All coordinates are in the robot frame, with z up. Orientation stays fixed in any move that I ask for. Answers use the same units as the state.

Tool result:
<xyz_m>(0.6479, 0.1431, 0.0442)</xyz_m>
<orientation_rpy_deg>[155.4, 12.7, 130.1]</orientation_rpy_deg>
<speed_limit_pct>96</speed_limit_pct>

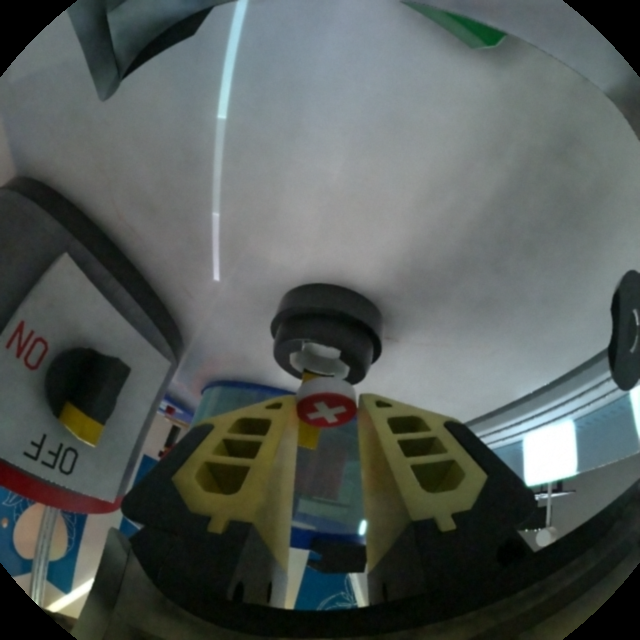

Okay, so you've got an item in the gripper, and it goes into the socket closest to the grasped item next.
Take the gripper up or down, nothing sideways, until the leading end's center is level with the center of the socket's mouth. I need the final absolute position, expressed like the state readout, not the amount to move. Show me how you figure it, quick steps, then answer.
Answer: Now at (0.6479, 0.1431, 0.0442)
Move by (0.0000, 0.0000, -0.0157)
x: 0.6479 + 0.0000 = 0.6479
y: 0.1431 + 0.0000 = 0.1431
z: 0.0442 - 0.0157 = 0.0285
=> (0.6479, 0.1431, 0.0285)
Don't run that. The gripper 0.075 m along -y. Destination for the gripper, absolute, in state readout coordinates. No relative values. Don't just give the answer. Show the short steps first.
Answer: Now at (0.6479, 0.1431, 0.0442)
Move by (0.0000, -0.0750, 0.0000)
x: 0.6479 + 0.0000 = 0.6479
y: 0.1431 - 0.0750 = 0.0681
z: 0.0442 + 0.0000 = 0.0442
=> (0.6479, 0.0681, 0.0442)
